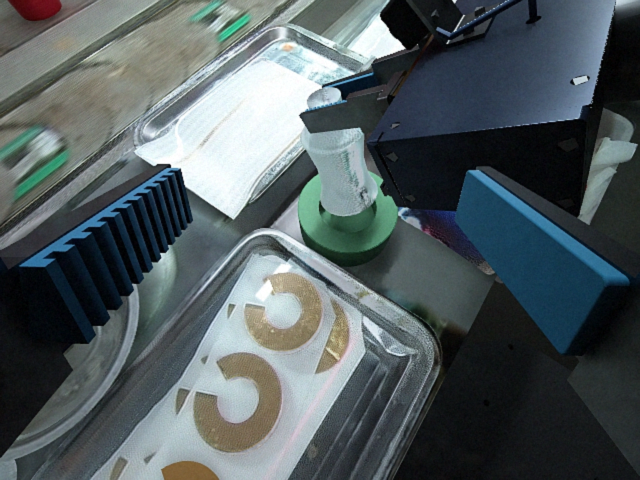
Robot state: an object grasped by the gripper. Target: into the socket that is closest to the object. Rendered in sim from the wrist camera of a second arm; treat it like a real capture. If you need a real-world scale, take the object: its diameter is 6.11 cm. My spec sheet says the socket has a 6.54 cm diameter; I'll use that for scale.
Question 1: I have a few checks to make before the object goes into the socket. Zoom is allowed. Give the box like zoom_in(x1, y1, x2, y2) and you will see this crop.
zoom_in(230, 50, 450, 270)
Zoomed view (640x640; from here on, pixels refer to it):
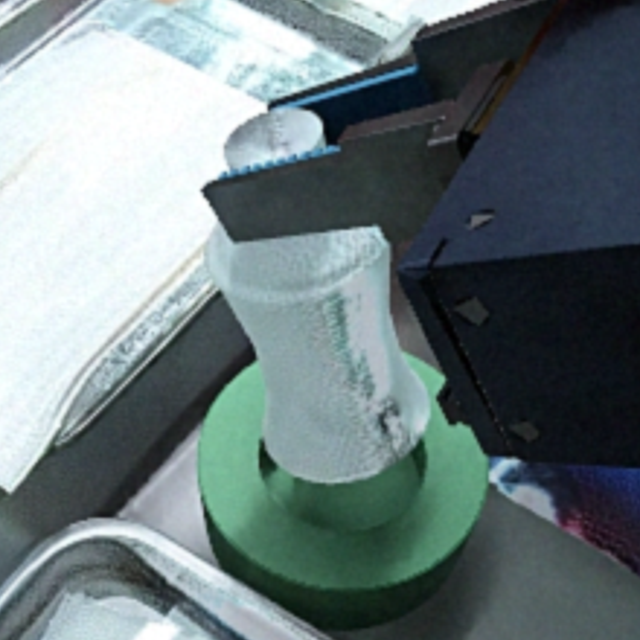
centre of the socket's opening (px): [342, 455]
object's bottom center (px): [344, 414]
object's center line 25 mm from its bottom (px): [331, 366]
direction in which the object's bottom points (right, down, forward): [0.25, 0.53, 0.81]
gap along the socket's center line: 27.2 mm
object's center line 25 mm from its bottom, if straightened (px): [349, 373]
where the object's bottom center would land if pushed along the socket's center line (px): [339, 453]
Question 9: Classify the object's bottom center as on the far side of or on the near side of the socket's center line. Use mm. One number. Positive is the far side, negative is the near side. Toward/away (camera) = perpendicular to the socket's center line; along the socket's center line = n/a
+0.8
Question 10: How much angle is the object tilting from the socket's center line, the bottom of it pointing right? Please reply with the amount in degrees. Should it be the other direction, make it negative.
+14
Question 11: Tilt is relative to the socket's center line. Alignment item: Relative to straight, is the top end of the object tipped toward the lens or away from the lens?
The top end is tipped 6° away from the lens.
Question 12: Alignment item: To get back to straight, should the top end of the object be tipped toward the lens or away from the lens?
The top end should be tipped 6° toward the lens.
